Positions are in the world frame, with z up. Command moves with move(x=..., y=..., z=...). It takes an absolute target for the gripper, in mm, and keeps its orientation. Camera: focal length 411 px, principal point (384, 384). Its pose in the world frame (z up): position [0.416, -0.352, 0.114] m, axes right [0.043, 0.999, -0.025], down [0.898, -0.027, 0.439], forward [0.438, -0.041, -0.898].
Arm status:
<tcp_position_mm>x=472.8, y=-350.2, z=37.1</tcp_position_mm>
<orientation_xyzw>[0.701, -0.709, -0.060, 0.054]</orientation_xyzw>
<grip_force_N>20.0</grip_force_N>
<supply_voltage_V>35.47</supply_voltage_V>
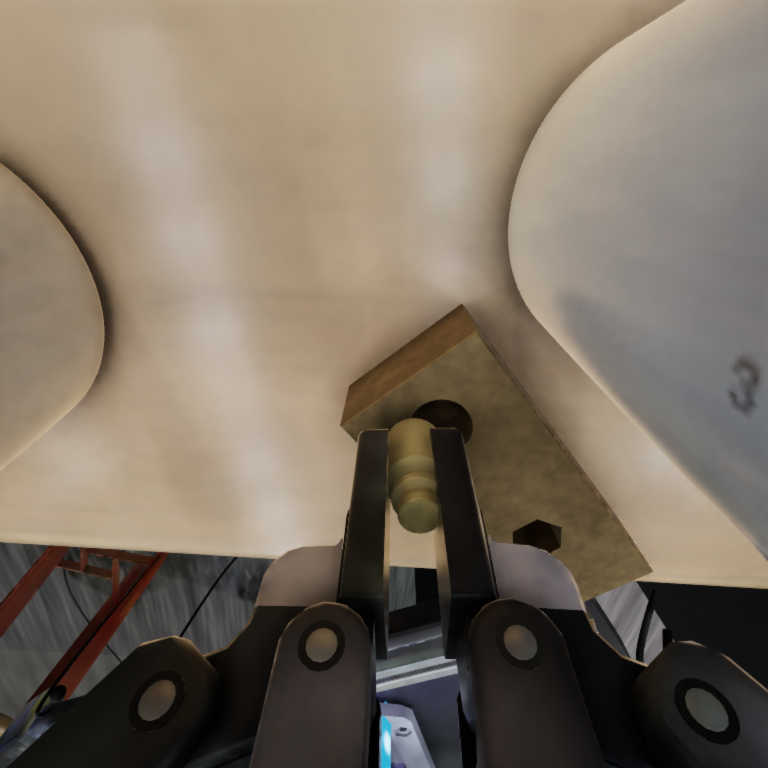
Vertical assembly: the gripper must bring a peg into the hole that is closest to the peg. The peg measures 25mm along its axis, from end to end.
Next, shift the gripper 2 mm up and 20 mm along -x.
move(x=452.8, y=-350.2, z=39.1)
